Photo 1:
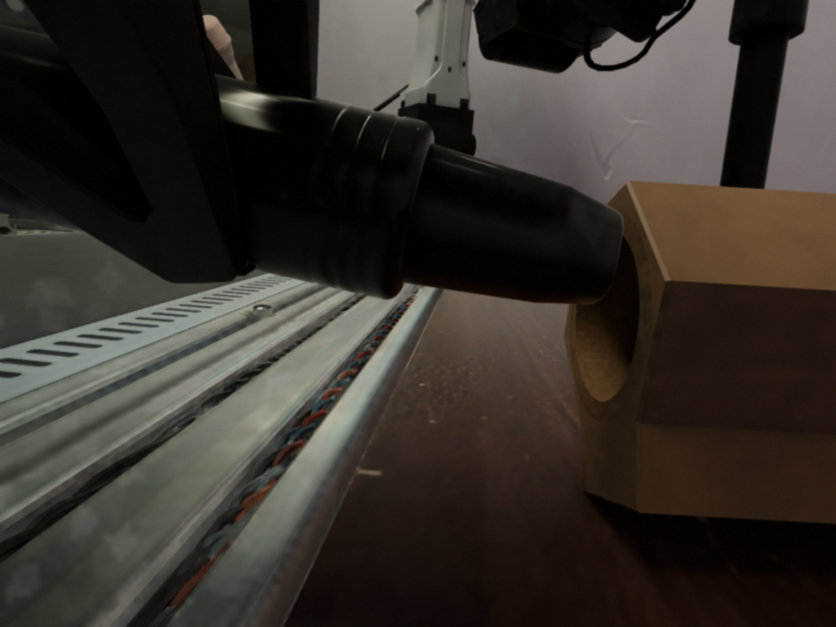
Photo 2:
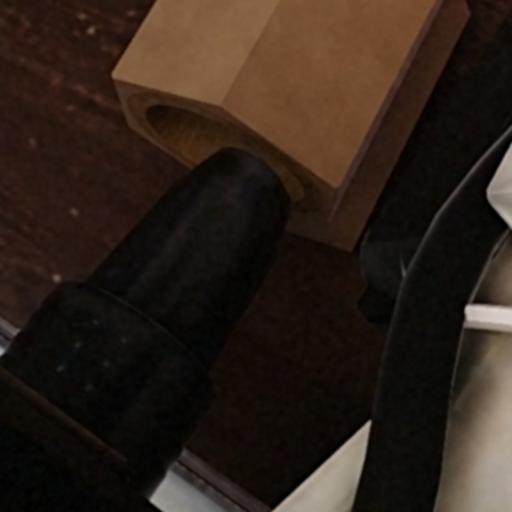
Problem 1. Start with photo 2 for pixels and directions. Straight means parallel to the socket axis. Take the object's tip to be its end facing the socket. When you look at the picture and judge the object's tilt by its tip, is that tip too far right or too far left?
The tip is too far right.
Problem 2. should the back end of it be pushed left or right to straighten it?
right
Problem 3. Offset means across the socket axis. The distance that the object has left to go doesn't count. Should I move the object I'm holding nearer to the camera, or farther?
I should move it farther.
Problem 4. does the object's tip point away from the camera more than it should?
yes
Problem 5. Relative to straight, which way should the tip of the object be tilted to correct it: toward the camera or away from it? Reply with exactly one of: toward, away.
toward
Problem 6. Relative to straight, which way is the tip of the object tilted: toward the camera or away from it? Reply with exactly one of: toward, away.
away
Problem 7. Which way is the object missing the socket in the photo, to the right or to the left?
It's missing it to the right.
